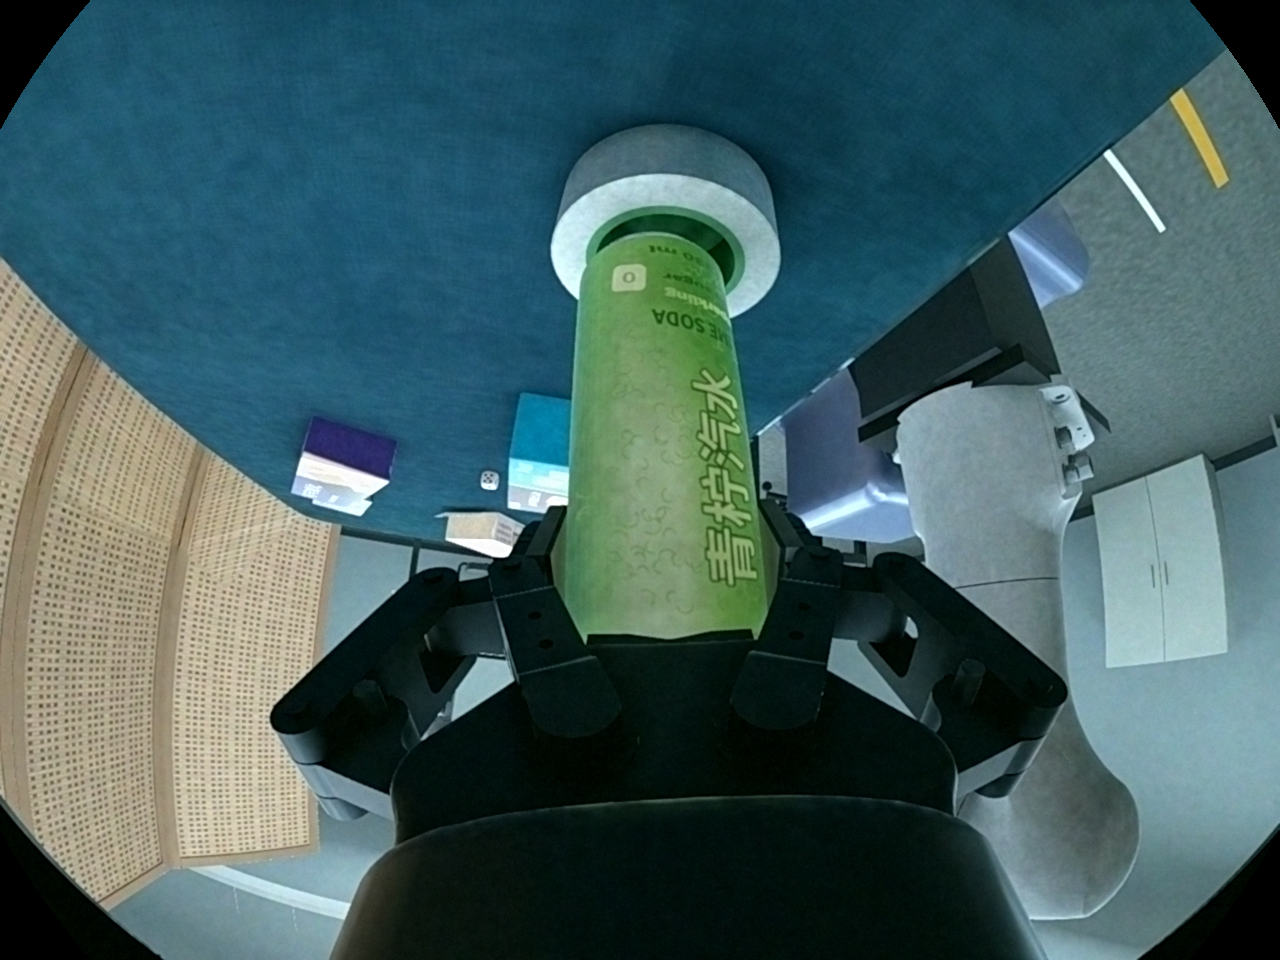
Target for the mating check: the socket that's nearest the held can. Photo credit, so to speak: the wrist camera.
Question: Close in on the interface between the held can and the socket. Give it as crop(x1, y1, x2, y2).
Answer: crop(370, 180, 1050, 860)
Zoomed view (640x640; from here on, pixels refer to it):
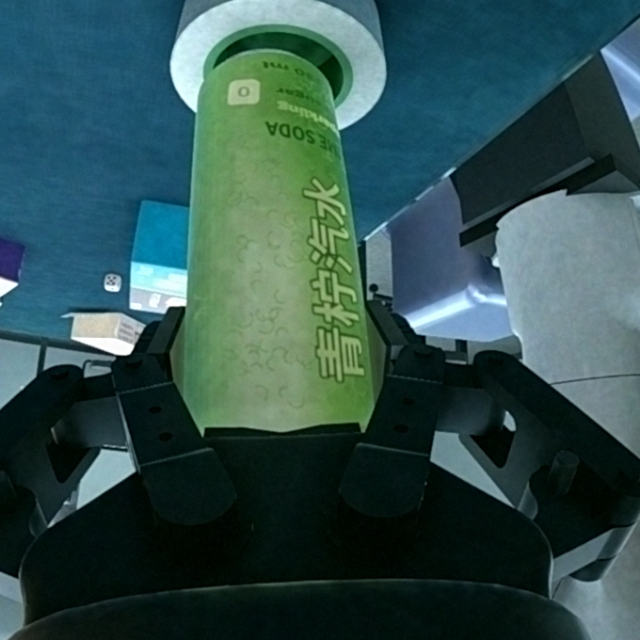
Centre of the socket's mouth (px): [277, 79]
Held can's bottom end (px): [264, 92]
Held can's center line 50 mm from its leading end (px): [269, 185]
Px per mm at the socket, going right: 2.3
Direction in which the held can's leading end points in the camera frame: [-0.02, -0.91, 0.41]
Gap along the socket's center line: 10 mm
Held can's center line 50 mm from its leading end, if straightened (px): [257, 193]
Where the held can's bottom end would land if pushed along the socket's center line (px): [265, 75]
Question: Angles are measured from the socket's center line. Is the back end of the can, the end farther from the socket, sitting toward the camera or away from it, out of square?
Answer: Toward the camera
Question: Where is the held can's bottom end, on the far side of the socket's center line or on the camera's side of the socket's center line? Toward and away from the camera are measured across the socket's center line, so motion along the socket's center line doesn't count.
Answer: Camera's side
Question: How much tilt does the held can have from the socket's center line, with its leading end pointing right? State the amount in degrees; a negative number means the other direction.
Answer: -5
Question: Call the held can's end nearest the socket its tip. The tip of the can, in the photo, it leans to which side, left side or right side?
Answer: left
